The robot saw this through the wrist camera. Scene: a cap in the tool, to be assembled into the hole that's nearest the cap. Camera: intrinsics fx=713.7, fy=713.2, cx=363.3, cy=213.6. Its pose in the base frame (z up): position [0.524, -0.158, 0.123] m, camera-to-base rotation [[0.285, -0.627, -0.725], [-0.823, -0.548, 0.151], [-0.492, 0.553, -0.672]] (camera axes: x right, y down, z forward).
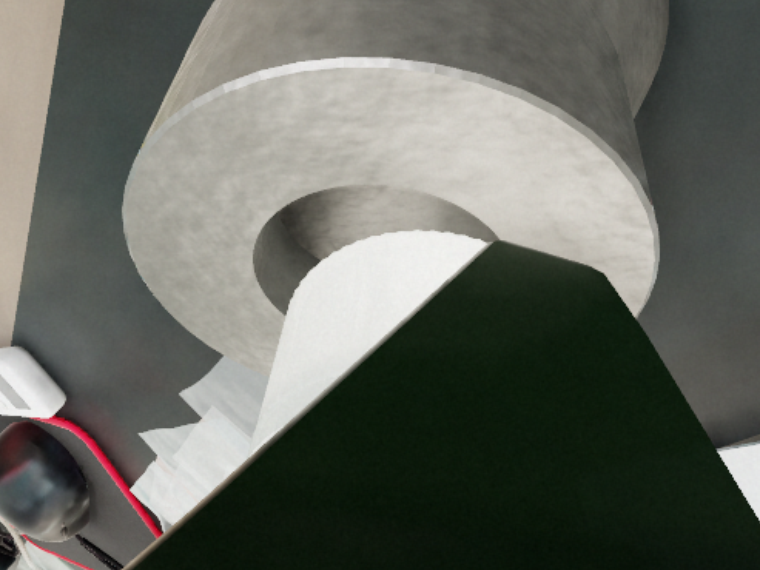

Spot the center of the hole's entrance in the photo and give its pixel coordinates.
x=381, y=279
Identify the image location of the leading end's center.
x=425, y=329
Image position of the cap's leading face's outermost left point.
x=285, y=316
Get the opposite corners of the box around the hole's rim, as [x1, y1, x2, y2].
[253, 185, 514, 352]
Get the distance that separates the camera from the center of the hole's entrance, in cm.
8.9 cm
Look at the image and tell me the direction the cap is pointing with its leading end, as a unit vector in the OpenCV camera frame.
[0.10, -0.65, 0.75]
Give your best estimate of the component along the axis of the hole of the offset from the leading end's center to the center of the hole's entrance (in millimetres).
8.8 mm
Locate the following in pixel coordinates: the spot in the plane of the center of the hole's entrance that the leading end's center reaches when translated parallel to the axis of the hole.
x=428, y=267
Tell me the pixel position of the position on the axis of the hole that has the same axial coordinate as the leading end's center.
x=374, y=340
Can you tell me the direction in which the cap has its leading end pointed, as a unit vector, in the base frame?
[-0.11, 0.39, -0.92]
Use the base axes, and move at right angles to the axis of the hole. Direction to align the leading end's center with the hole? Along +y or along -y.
+y
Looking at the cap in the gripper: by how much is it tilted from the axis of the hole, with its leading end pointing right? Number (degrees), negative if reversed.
0
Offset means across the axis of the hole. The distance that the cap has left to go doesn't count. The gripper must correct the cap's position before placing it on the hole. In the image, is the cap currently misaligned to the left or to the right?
To the right
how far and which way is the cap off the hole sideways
5.6 mm right
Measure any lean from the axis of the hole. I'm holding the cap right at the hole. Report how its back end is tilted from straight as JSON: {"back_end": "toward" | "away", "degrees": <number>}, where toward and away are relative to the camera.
{"back_end": "toward", "degrees": 6}
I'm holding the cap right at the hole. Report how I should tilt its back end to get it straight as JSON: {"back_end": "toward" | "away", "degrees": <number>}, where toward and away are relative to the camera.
{"back_end": "away", "degrees": 6}
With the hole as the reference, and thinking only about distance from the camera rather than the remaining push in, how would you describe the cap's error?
Closer to the camera than the target
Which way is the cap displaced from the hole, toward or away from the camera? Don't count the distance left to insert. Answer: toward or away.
toward
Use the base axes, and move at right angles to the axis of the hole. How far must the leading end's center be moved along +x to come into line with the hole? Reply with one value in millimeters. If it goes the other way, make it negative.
-4.7
